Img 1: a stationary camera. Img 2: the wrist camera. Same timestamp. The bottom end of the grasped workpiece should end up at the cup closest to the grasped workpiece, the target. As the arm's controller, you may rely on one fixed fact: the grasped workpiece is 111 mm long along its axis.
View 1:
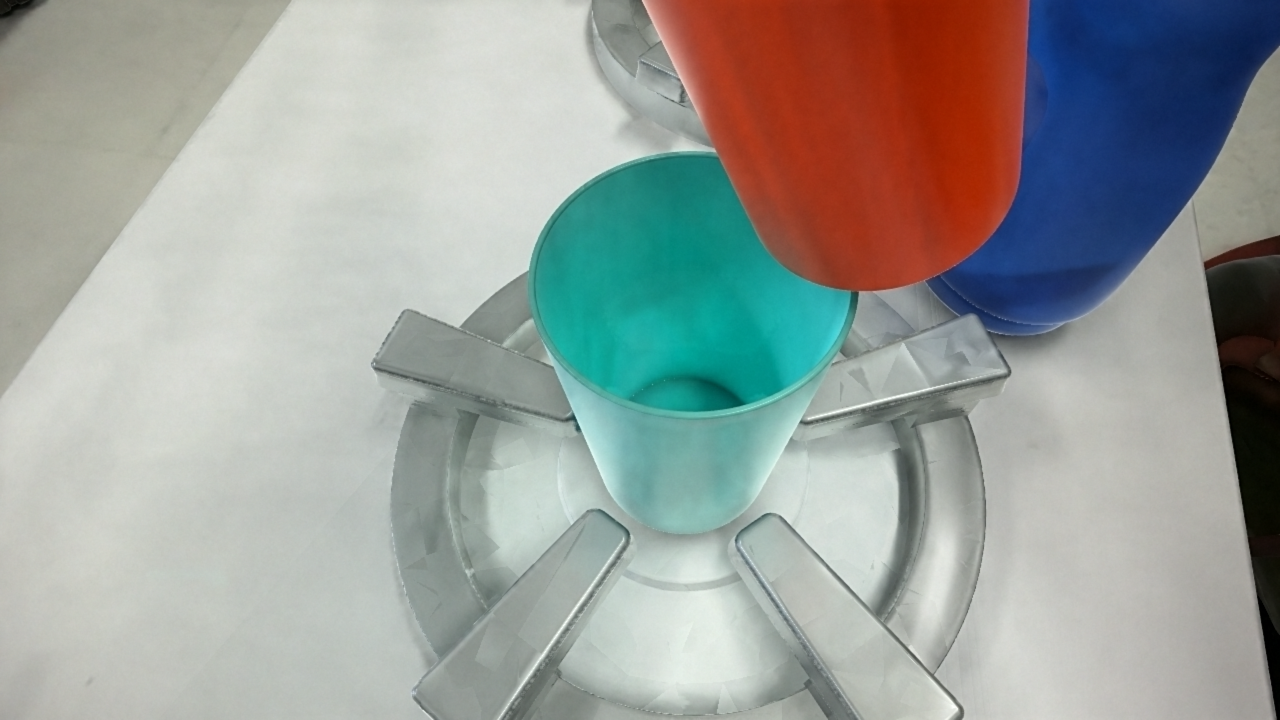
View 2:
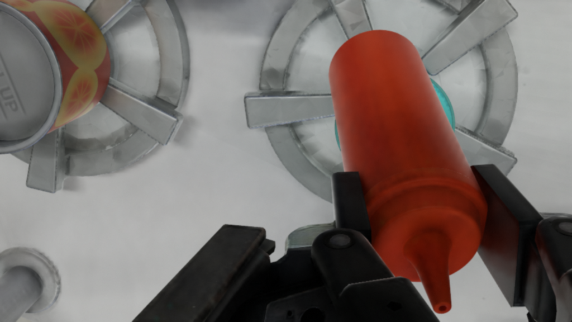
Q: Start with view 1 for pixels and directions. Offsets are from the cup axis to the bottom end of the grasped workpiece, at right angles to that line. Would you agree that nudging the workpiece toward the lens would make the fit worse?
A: No
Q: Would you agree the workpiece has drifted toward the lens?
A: No
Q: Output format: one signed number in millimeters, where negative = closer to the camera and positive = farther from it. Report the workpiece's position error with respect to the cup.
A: 11
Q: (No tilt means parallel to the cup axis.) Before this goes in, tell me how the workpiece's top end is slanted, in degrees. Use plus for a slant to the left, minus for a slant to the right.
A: +18.7°
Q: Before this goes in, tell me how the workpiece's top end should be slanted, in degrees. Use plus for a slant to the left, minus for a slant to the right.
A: -18.7°
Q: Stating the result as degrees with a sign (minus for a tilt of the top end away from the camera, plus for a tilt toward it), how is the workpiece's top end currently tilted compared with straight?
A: +9.6°
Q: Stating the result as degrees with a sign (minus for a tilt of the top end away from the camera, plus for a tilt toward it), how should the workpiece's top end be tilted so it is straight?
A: -9.6°
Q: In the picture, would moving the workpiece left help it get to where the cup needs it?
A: Yes
